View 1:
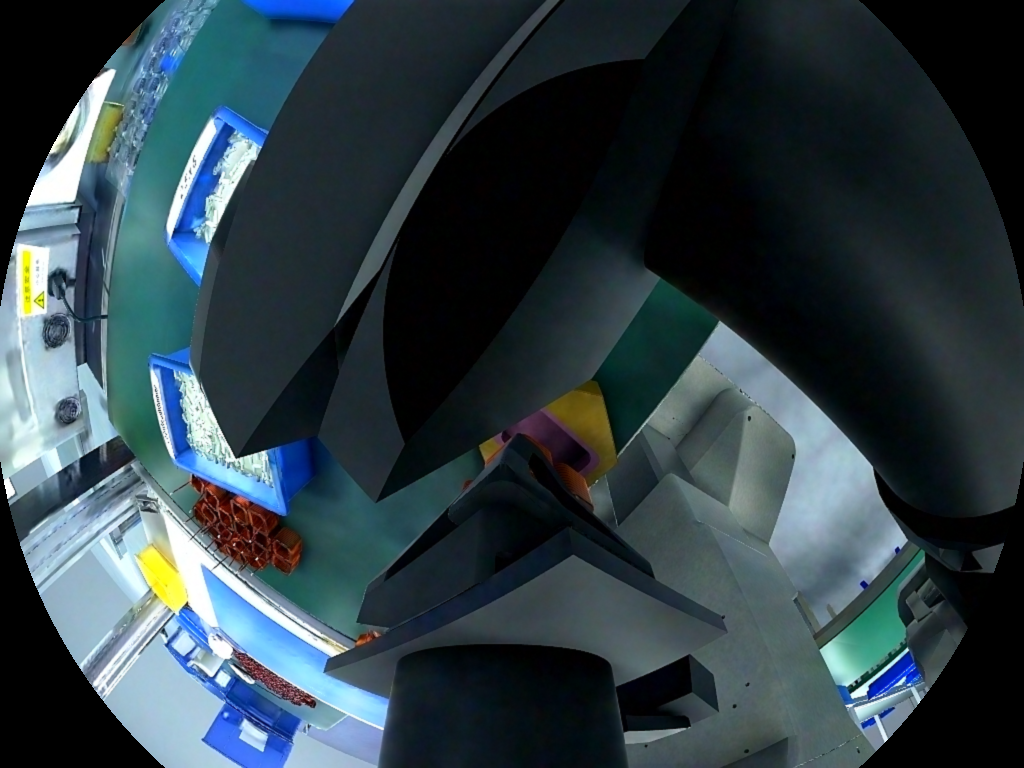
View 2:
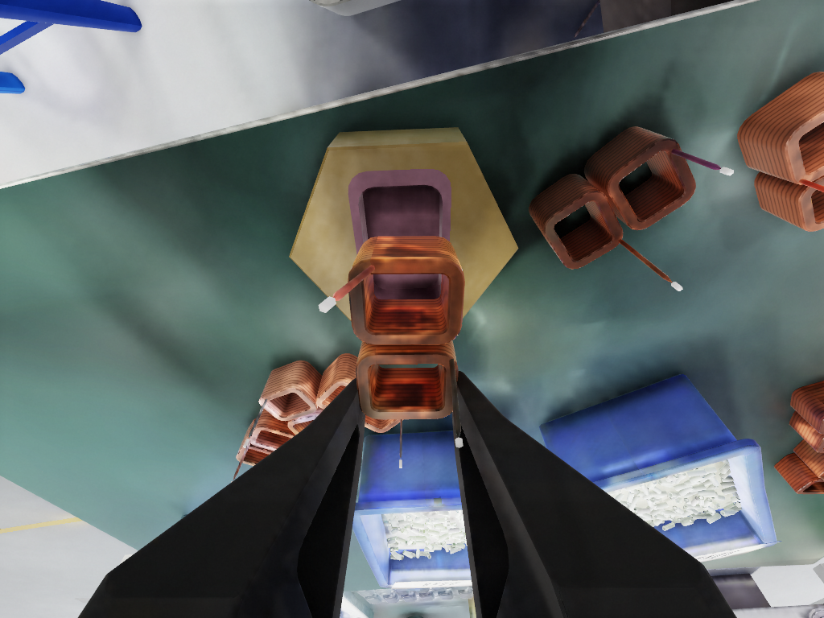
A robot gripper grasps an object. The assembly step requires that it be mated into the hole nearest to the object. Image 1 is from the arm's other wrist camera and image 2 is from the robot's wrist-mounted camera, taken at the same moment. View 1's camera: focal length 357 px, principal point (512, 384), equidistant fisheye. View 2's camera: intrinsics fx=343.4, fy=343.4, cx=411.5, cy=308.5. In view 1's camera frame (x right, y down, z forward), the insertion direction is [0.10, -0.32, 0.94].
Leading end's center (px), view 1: (536, 474)
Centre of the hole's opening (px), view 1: (546, 448)
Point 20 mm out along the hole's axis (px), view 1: (546, 465)
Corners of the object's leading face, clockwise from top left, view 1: (479, 465), (520, 428), (589, 481), (549, 511)
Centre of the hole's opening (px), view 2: (403, 253)
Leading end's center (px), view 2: (407, 313)
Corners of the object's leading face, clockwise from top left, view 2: (357, 235), (456, 235), (448, 375), (368, 376)
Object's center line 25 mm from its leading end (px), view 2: (406, 354)
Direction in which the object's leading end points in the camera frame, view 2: [0.00, -0.45, 0.90]
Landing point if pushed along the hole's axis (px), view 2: (407, 264)
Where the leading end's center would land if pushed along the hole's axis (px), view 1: (538, 444)
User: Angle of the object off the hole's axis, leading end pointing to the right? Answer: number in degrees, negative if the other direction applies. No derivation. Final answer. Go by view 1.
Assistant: -8
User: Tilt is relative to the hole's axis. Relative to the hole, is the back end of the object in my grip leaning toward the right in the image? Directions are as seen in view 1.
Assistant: Yes
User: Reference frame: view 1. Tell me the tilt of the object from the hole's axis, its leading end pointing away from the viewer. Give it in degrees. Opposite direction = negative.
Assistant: -7
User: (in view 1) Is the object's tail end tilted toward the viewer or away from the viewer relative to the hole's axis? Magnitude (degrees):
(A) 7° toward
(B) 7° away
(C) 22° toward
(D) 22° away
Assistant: B
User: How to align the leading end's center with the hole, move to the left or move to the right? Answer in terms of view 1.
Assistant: Right
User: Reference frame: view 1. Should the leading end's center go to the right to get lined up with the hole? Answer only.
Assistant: Yes
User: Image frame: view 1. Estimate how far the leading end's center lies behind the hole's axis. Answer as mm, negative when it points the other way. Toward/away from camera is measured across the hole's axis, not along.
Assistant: -2
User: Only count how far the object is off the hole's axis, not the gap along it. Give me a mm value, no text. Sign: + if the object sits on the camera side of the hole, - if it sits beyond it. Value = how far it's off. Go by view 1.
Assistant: 2
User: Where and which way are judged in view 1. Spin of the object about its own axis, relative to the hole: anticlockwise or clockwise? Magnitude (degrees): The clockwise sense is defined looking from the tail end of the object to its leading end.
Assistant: 2° clockwise
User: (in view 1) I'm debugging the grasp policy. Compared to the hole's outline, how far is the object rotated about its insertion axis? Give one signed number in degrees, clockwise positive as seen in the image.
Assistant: 2°
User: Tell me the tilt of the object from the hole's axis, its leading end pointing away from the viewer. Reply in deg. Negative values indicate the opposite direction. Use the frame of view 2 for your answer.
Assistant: 11
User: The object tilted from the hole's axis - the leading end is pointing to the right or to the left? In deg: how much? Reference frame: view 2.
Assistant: 1° right
